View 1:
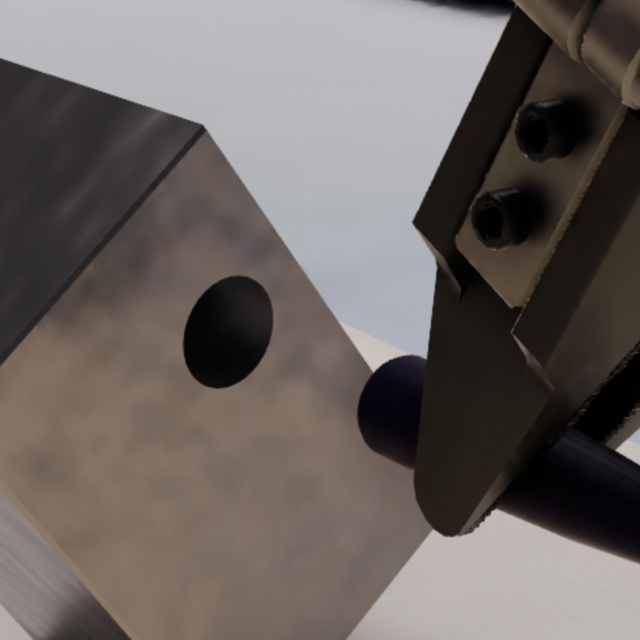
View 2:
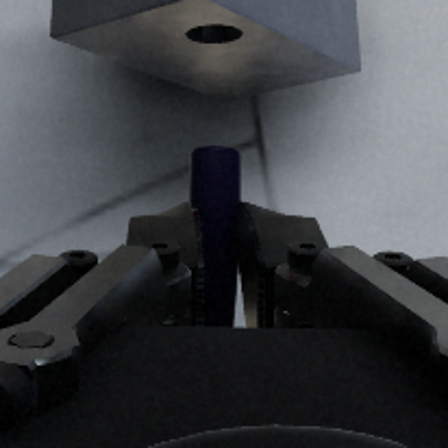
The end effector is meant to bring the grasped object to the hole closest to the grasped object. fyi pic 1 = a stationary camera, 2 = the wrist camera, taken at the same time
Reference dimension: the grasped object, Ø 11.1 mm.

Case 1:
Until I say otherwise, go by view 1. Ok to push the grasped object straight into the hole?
Yes. It's lined up and straight, so slide it straight in.
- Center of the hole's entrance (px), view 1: (228, 332)
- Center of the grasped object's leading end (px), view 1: (393, 402)
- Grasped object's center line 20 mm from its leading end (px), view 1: (527, 465)
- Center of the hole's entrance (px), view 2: (214, 34)
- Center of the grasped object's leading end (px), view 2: (215, 151)
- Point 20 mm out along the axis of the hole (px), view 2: (215, 119)
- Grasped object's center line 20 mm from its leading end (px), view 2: (214, 244)
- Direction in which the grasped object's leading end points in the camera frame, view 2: [0.02, -0.93, 0.35]
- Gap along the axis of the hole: 27 mm
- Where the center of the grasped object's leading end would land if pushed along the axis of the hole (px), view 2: (213, 34)
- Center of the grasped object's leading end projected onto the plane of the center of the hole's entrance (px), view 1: (227, 333)
